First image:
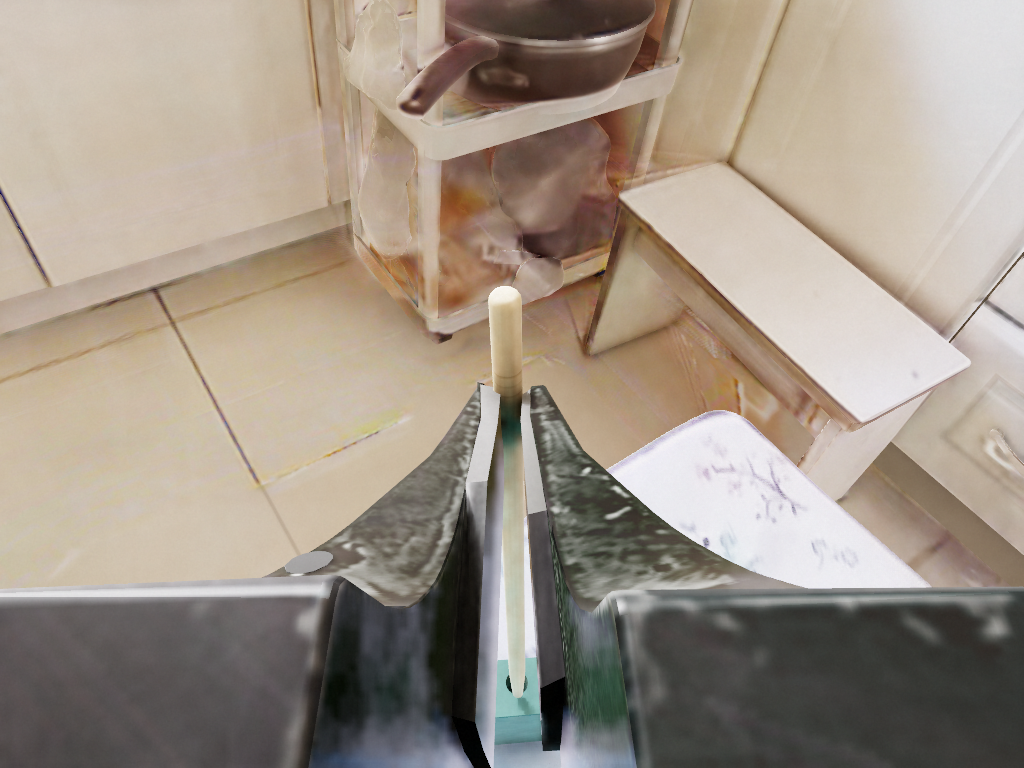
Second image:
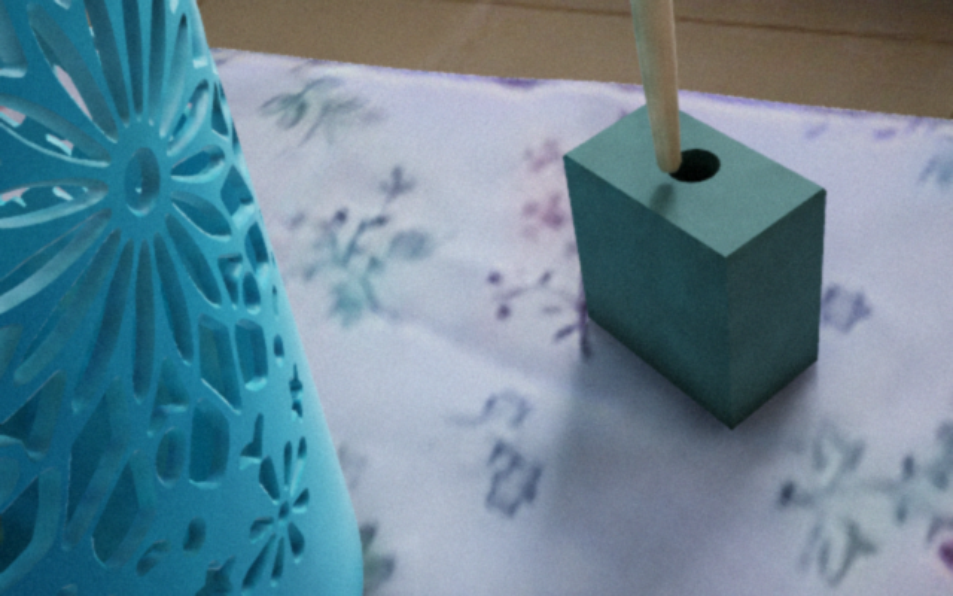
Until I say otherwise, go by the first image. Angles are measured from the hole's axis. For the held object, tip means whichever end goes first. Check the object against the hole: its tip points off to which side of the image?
Right

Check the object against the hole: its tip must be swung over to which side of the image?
Left

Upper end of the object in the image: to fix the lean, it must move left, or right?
right

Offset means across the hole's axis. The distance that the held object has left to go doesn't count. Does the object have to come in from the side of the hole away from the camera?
No

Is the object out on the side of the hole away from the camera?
No

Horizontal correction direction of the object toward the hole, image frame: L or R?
L
